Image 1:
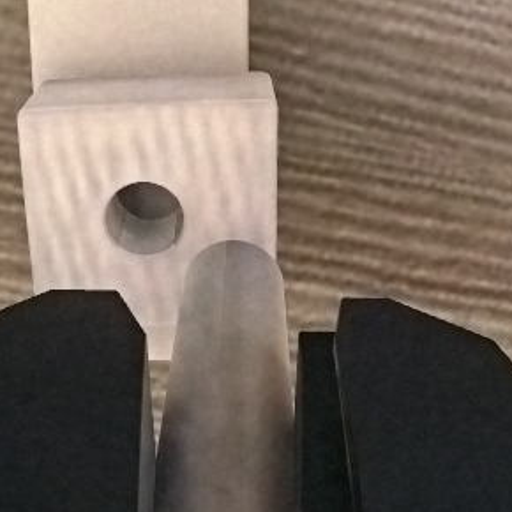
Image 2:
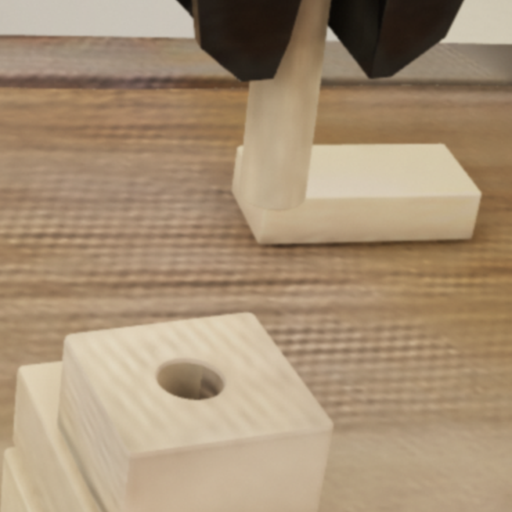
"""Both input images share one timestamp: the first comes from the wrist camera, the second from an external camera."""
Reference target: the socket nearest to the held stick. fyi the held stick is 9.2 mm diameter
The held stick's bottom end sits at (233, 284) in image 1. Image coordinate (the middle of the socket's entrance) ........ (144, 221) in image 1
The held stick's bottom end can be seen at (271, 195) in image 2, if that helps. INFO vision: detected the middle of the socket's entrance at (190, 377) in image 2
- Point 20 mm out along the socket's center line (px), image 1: (128, 294)
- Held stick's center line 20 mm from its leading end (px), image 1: (228, 399)
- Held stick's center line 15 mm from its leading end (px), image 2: (283, 96)
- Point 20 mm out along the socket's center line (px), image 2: (206, 255)
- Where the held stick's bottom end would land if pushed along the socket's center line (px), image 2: (248, 353)
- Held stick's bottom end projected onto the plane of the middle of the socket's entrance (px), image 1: (231, 190)
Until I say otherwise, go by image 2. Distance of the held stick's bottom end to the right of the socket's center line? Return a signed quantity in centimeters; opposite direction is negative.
0.77
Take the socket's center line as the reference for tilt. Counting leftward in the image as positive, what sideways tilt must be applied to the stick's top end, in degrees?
-2°
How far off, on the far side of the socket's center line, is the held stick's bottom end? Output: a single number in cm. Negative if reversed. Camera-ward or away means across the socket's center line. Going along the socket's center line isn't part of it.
0.81
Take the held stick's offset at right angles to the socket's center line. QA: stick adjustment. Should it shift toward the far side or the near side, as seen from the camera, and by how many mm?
Near side, 8.1 mm
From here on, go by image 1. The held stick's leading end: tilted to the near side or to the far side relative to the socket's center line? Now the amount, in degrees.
0°
